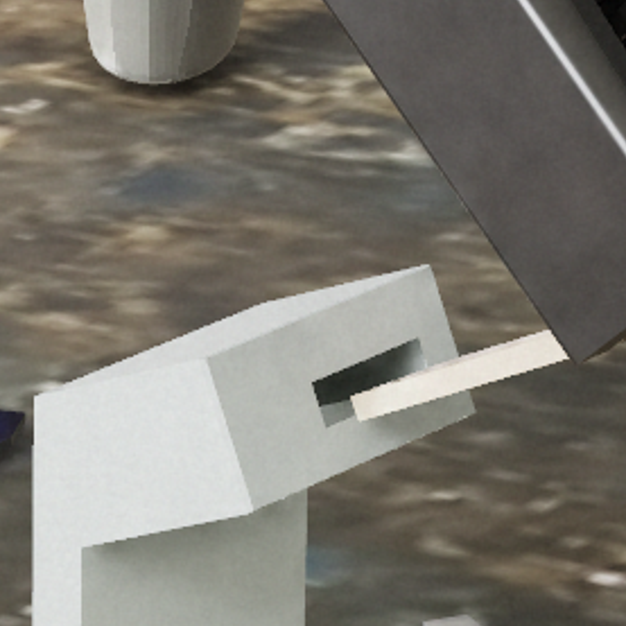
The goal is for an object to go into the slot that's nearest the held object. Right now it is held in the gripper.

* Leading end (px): (401, 391)
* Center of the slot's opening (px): (372, 382)
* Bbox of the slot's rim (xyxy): [311, 337, 432, 428]
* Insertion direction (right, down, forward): [-0.65, 0.13, 0.75]
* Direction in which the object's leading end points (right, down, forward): [-0.64, 0.19, 0.74]
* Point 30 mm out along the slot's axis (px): (588, 334)
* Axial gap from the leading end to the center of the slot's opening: 1.7 mm
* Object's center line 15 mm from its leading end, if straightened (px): (507, 368)
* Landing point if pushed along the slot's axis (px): (389, 394)
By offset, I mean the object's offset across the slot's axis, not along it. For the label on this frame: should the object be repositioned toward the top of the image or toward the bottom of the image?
Top
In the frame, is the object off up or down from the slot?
down
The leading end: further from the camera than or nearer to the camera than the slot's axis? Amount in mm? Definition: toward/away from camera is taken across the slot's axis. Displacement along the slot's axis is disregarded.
2.1 mm further
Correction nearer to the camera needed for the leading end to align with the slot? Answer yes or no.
Yes
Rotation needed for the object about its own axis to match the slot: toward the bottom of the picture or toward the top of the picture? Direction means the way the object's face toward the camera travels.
Down
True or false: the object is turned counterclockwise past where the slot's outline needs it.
False
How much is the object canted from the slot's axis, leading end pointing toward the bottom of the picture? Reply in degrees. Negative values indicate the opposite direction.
4
